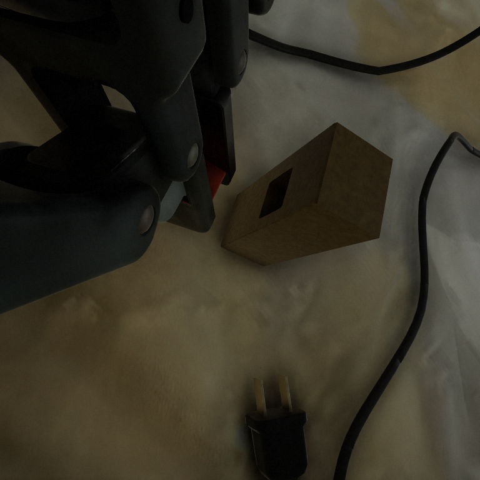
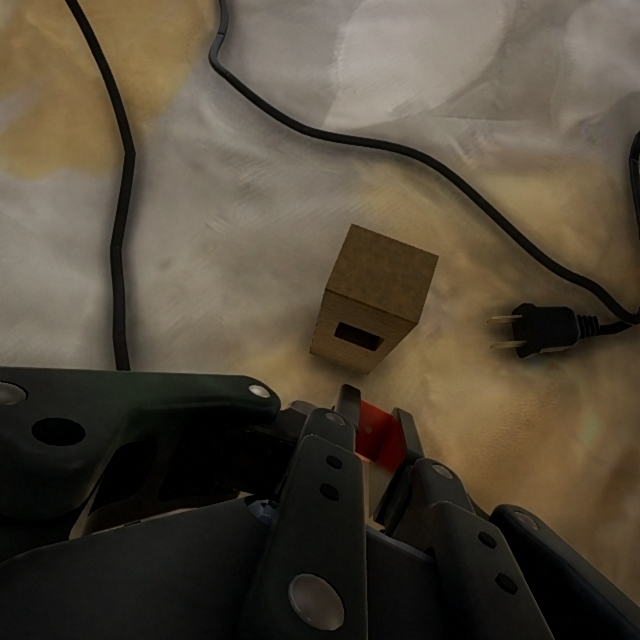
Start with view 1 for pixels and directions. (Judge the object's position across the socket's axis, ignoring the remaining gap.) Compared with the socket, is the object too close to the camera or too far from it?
Too close
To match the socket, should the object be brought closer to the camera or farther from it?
Farther
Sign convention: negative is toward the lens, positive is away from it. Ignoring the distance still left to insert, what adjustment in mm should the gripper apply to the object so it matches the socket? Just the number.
5.0
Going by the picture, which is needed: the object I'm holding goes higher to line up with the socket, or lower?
higher
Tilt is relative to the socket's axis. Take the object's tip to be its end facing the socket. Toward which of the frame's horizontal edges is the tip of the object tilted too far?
Toward the bottom edge
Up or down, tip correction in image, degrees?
Up 3°
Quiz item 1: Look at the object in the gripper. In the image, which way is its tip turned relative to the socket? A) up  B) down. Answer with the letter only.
B
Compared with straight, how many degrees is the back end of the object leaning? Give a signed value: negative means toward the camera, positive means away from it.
+2°
